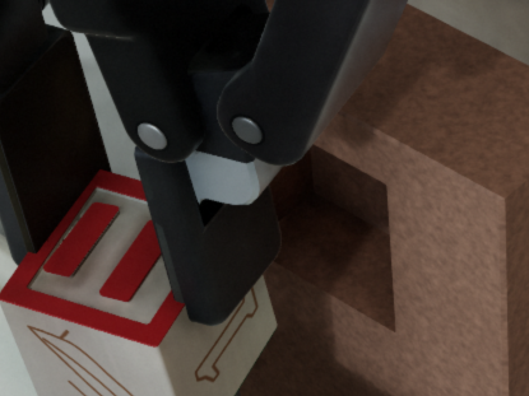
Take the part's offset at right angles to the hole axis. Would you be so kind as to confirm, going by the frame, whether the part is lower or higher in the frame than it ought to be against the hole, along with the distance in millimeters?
Higher, 9.7 mm

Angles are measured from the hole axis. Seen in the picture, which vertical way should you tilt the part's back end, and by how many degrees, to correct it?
Up, 16°

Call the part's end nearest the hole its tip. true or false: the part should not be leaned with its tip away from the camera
true

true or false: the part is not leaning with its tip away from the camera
false

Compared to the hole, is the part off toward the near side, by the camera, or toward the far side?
Toward the far side, 0.9 mm.

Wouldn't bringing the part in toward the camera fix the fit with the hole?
Yes

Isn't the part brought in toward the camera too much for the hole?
No

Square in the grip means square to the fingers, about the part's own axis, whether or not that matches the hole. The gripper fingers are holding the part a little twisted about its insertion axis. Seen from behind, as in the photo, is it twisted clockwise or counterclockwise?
Clockwise

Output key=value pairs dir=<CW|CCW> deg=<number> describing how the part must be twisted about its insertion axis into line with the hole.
dir=CW deg=2
